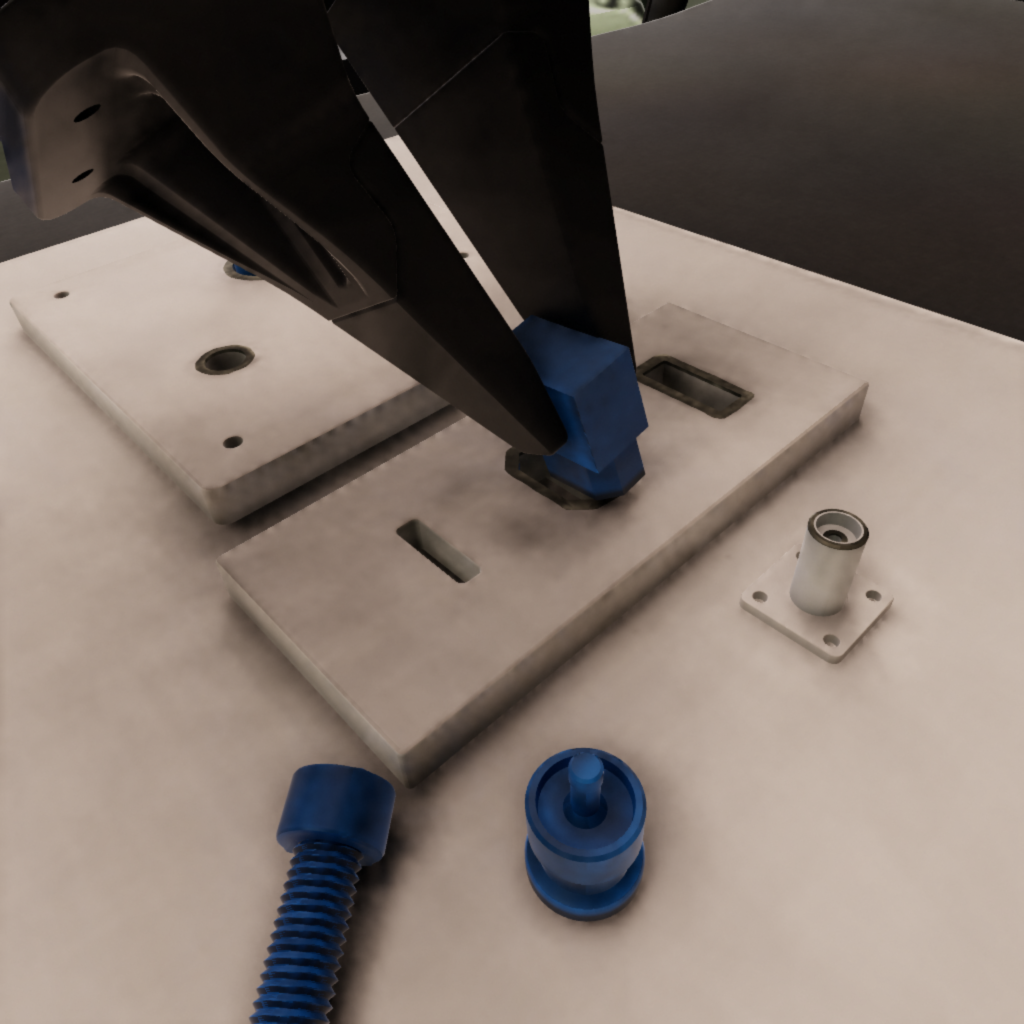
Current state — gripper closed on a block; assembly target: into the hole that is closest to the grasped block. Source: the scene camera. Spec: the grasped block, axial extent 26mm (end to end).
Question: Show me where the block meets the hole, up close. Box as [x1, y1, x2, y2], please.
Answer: [420, 310, 770, 660]
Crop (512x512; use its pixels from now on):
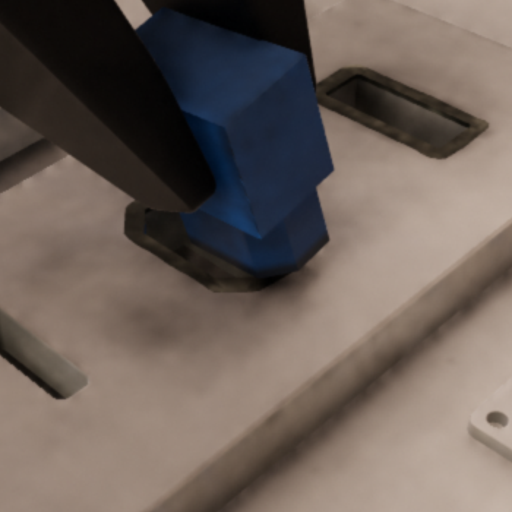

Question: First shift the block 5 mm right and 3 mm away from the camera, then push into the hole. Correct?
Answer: No. That move goes the wrong way. Tilt the block's rear end 14 degrees right and 5 degrees away from the camera, pivoting on its bottom. Shift the block 5 mm left and 3 mm away from the camera. Then slide it straight in.
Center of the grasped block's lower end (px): [249, 236]
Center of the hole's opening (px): [207, 235]
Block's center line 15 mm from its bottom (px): [217, 140]
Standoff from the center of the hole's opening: 2 mm
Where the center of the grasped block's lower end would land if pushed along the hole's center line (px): [248, 252]
